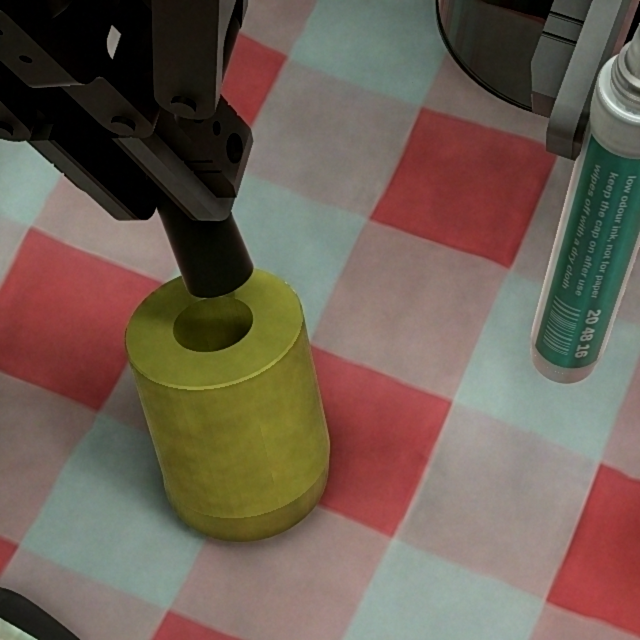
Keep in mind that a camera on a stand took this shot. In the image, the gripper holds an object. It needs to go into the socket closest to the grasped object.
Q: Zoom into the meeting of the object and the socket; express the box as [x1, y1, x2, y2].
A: [130, 180, 330, 380]
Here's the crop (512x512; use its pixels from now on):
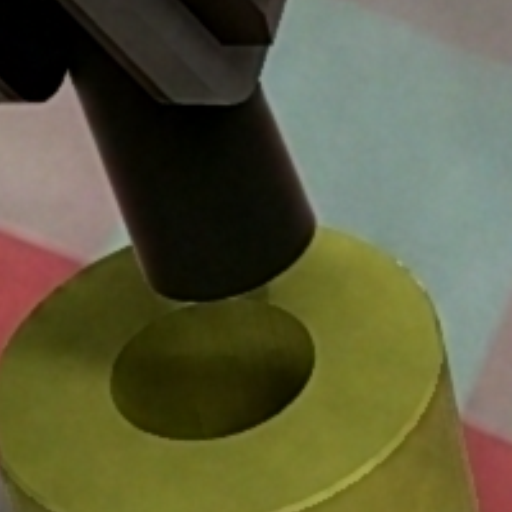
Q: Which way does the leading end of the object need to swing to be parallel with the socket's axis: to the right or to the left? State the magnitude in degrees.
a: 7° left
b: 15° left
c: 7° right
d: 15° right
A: a
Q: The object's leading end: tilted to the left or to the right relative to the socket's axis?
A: right
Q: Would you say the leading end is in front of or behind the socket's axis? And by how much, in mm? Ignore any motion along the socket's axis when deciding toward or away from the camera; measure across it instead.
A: 0 mm
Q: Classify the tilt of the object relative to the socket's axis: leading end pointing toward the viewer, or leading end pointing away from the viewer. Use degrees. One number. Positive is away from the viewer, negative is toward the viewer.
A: -8
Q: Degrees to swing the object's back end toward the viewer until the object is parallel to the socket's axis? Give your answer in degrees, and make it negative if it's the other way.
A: 8
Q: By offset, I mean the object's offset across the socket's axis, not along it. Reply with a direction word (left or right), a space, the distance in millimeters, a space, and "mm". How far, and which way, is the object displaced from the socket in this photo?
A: right 4 mm
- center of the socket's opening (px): (212, 368)
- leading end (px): (231, 249)
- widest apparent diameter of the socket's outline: 209 px
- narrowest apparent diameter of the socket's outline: 136 px
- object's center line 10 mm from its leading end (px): (195, 159)
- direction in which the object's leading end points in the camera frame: [0.29, 0.79, 0.55]
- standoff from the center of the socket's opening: 13 mm
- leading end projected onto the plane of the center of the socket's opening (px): (257, 355)
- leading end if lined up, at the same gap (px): (185, 263)
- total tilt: 11°
